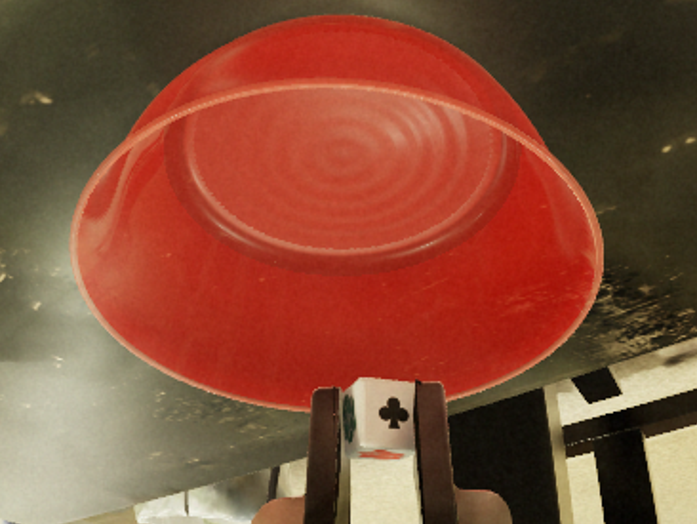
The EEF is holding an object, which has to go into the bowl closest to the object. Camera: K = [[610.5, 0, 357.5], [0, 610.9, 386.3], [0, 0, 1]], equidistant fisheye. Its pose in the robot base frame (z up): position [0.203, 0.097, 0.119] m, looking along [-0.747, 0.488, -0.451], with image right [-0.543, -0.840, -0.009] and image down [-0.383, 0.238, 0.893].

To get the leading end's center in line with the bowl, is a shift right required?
no
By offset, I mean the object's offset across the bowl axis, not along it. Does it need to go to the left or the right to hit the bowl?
left
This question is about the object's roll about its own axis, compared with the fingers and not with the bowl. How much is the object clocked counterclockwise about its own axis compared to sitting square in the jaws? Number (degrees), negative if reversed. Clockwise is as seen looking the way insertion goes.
-24
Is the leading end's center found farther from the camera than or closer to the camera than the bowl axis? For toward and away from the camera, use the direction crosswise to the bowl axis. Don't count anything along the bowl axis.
farther
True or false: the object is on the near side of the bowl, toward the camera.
False
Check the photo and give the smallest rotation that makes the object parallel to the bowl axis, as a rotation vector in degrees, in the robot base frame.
[5, 9, 0]
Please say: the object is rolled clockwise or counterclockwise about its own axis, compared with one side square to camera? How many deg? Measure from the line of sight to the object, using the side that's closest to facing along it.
clockwise, 21 degrees
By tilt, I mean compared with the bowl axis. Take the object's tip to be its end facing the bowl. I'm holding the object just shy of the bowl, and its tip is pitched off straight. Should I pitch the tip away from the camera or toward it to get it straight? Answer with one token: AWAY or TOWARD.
AWAY
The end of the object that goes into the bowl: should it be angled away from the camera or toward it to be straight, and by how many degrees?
Away from the camera, 10°
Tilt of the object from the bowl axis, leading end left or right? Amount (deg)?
0 degrees
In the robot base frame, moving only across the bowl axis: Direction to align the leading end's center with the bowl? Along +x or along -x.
+x
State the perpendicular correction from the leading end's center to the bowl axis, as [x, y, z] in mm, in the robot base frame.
[18.7, 0.5, 0.0]
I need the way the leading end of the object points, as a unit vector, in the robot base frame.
[0.15, -0.09, -0.98]
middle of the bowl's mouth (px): (334, 304)
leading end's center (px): (380, 388)
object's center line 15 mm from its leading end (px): (380, 451)
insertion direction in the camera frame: [0.01, -0.89, 0.45]
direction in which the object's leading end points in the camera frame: [0.00, -0.96, 0.28]
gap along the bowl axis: 13 mm
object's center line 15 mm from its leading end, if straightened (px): (380, 448)
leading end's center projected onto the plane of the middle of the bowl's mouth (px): (379, 340)
